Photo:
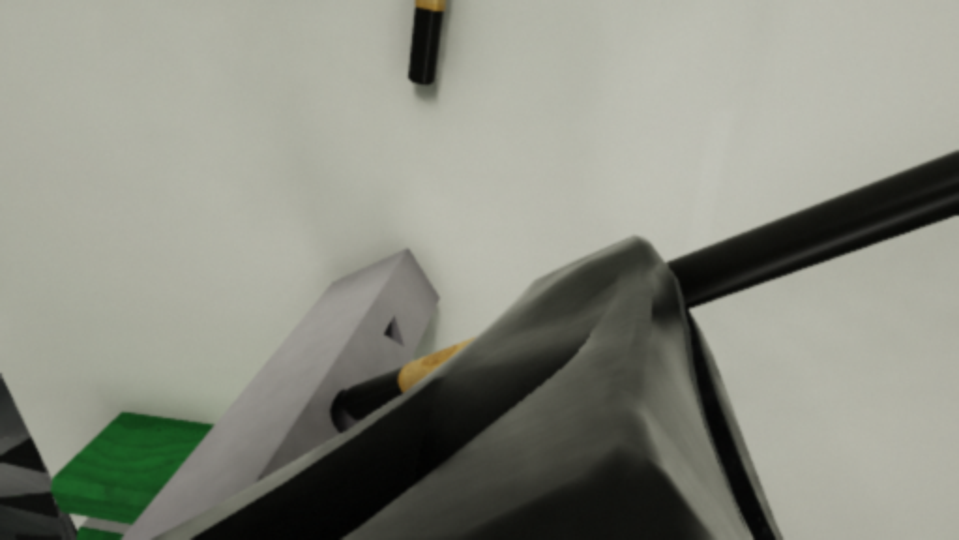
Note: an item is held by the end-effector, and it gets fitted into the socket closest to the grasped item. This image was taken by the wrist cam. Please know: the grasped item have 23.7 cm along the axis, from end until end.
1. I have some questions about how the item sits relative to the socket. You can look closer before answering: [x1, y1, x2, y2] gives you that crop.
[280, 290, 470, 480]
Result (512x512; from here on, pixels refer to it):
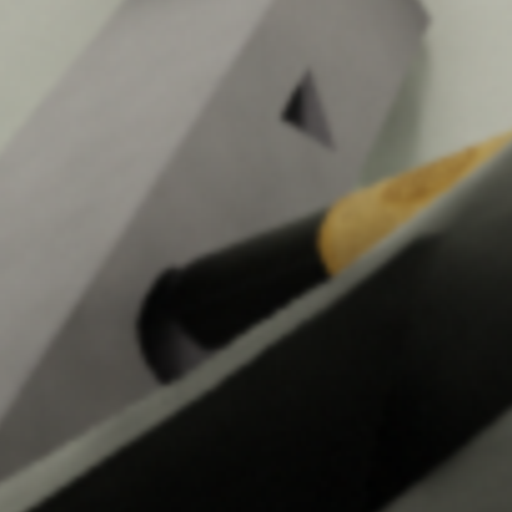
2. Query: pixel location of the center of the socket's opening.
[186, 337]
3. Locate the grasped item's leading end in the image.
[200, 306]
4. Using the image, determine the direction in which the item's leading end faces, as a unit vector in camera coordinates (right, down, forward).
[-0.77, 0.36, 0.53]
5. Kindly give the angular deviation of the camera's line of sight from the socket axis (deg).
52 degrees
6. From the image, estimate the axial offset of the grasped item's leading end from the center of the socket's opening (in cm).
0.17 cm
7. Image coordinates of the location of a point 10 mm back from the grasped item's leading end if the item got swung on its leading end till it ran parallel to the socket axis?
[302, 270]
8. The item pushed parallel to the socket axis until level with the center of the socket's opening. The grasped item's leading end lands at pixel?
[184, 312]
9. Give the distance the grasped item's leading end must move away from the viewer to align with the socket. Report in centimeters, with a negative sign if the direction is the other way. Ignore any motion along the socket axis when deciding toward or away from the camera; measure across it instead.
-0.06
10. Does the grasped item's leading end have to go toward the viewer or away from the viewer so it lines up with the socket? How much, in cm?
toward, 0.06 cm
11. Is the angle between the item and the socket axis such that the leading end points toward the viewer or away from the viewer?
away
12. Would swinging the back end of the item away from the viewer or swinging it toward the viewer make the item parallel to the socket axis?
away
